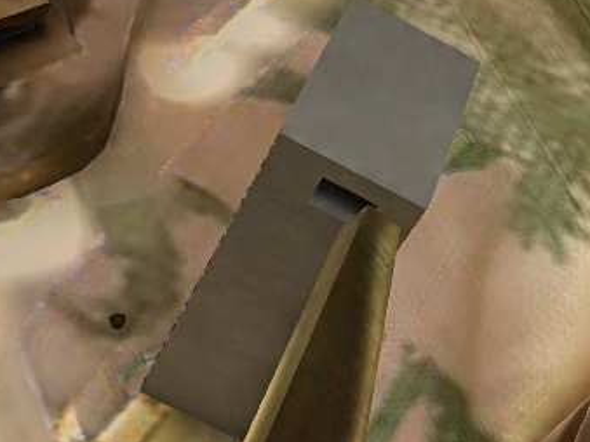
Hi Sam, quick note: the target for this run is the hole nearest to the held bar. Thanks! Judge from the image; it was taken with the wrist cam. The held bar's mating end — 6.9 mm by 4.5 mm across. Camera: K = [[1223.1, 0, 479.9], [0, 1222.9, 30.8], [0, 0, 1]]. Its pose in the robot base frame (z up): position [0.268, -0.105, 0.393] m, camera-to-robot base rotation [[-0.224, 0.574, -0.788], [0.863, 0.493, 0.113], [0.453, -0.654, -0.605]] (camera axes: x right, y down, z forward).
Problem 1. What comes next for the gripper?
Swing the held bar's back end 4 degrees left and 9 degrees away from the camera, pivoting on its leading end. Roll it 15 degrees counterclockwise, as seen from its back end. Shift the held bar 4.2 mm left and 15.4 mm away from the camera. Then slide it straight in.
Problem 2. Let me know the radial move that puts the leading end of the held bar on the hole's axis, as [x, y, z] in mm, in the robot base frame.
[0.0, -2.0, -15.8]
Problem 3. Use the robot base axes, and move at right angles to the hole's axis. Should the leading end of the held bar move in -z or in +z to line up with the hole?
-z
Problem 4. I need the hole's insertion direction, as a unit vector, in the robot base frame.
[-1.00, -0.01, 0.00]
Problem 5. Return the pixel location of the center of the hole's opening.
[342, 204]
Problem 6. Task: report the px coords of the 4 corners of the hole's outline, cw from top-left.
[322, 176], [378, 205], [361, 230], [307, 202]
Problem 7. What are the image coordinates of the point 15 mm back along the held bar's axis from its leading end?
[344, 319]
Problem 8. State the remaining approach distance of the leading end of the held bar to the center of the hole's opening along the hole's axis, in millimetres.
15.2 mm
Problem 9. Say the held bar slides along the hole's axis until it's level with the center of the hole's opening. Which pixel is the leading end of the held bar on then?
[407, 137]
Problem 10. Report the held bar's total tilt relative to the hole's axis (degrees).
10
